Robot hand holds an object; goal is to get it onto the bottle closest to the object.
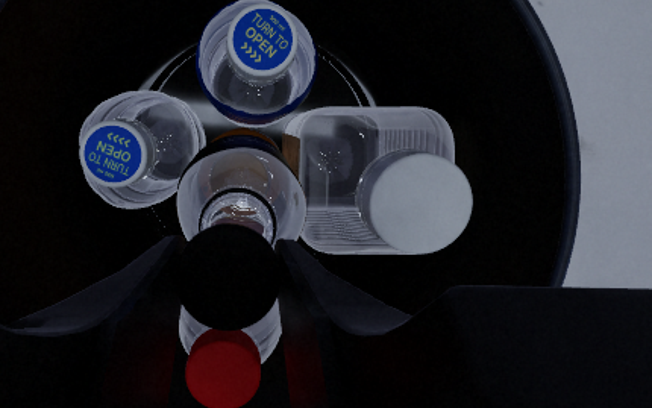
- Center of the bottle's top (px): [236, 233]
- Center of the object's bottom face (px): [229, 273]
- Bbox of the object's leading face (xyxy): [179, 222, 279, 324]
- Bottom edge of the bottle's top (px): [236, 266]
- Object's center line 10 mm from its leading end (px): [228, 277]
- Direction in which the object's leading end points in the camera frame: [0.00, 0.06, 1.00]
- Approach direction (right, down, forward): [0.03, -0.15, 0.99]
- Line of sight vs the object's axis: 6°
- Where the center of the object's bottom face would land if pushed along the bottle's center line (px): [234, 245]
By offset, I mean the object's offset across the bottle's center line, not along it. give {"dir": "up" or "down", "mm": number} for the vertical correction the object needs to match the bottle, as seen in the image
{"dir": "up", "mm": 4}
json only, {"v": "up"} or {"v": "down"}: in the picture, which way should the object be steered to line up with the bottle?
{"v": "up"}
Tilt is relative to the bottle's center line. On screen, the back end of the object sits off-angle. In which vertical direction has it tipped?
Up
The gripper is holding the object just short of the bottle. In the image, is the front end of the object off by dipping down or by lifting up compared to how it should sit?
down
